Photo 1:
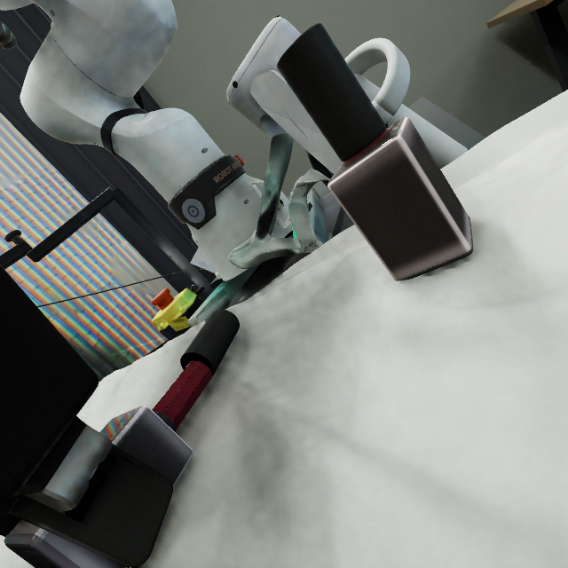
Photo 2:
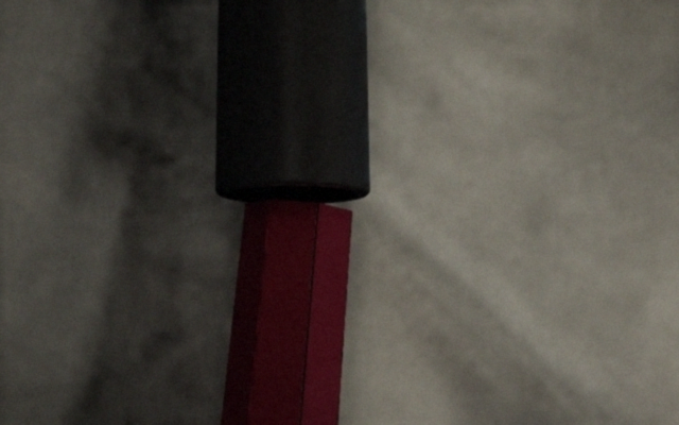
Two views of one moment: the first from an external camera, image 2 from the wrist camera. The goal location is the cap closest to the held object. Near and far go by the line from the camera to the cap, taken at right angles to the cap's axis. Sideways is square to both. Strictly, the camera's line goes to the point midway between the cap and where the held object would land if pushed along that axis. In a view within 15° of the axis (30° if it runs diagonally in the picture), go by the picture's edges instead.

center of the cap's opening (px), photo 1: (197, 366)
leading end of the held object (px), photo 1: (199, 371)
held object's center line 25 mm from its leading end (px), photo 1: (166, 415)
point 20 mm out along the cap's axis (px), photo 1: (175, 401)
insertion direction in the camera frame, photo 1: [0.22, -0.50, 0.84]
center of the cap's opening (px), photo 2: (294, 195)
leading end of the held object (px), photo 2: (301, 211)
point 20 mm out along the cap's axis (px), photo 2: (293, 381)
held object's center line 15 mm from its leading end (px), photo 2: (288, 345)
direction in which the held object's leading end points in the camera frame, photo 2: [0.07, -0.98, 0.17]
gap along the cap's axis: 1.5 mm
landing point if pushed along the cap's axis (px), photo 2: (301, 197)
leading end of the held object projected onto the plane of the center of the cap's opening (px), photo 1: (201, 368)
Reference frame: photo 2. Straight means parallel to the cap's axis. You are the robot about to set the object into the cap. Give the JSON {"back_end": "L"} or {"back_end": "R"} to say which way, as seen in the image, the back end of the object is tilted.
{"back_end": "L"}
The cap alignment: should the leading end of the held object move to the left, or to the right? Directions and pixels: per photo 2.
left
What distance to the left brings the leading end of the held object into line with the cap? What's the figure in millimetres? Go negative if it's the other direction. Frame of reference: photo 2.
0.8
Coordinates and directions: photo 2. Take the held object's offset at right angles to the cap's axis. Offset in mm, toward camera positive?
-2.0 mm
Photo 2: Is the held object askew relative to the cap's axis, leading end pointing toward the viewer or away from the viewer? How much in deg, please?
4° away
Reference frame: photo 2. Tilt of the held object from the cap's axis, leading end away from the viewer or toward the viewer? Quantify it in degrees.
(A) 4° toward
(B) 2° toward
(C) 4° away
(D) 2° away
C
